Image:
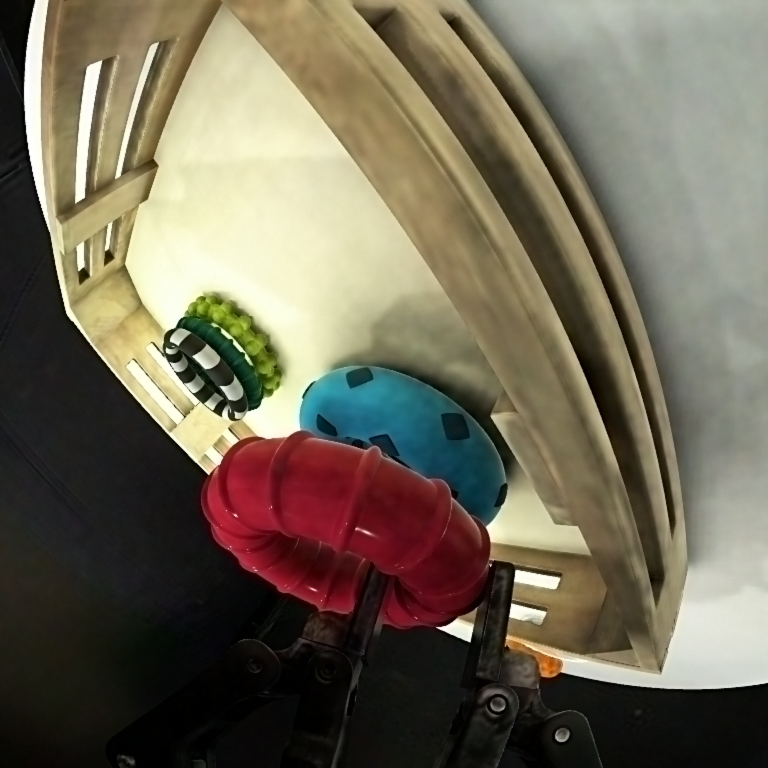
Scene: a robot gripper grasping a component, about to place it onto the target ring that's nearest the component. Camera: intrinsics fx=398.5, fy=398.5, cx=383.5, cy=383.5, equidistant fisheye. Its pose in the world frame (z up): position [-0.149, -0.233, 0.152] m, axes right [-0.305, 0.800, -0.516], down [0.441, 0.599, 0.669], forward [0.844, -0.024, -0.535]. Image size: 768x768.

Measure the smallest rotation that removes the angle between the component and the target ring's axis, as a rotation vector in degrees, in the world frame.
[10, 14, 0]
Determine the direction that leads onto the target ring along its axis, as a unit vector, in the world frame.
[0.00, 0.00, -1.00]
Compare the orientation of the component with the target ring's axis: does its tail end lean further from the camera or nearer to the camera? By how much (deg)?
Nearer, 13 deg
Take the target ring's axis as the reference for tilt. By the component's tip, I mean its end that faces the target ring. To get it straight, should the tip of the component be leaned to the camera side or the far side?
Lean it 13° to the camera side.
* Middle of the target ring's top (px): [379, 488]
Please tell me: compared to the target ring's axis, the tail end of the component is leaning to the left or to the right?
Right
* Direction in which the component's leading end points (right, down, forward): [0.28, -0.63, 0.72]
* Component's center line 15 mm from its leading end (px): [340, 551]
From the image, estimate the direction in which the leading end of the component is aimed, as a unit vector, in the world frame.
[0.24, -0.17, -0.95]
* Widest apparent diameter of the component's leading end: 242 px
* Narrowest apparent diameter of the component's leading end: 115 px
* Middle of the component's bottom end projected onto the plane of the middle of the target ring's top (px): [387, 466]
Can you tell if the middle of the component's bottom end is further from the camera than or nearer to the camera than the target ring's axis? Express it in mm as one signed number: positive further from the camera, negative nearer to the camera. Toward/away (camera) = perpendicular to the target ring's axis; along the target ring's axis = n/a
-23.9
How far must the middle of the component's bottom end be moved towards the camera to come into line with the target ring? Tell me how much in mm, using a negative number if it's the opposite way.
-23.9
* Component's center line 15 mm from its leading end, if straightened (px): [330, 549]
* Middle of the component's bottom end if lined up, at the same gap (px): [351, 529]
